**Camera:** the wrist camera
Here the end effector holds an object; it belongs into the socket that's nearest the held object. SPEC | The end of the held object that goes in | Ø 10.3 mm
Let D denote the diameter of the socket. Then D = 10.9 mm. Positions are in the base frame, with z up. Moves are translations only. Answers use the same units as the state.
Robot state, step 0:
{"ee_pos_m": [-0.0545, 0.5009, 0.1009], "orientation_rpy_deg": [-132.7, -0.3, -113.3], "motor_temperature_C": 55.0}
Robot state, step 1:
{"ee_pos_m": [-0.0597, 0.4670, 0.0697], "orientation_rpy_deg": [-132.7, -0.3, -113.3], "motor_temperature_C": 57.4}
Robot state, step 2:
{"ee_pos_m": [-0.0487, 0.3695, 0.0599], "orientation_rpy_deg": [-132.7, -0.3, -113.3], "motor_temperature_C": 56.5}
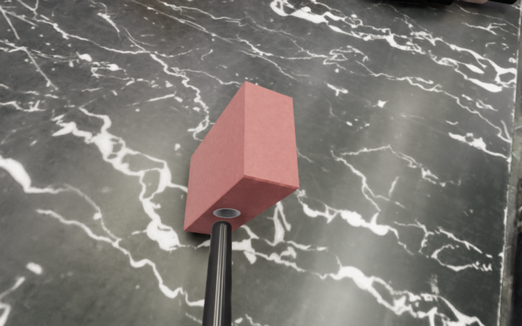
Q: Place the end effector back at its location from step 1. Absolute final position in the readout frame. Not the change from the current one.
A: [-0.0597, 0.4670, 0.0697]
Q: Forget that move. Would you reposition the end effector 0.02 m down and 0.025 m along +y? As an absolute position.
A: [-0.0487, 0.3945, 0.0399]
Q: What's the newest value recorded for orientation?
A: [-132.7, -0.3, -113.3]
